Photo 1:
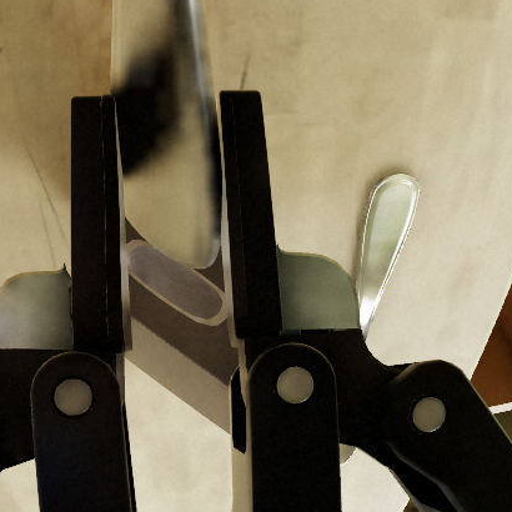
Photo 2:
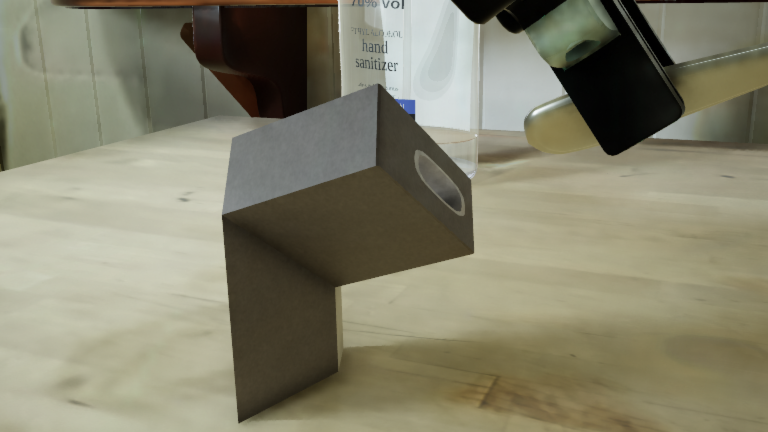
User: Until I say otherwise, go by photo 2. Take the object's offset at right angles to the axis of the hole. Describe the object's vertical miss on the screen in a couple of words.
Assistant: Too far up
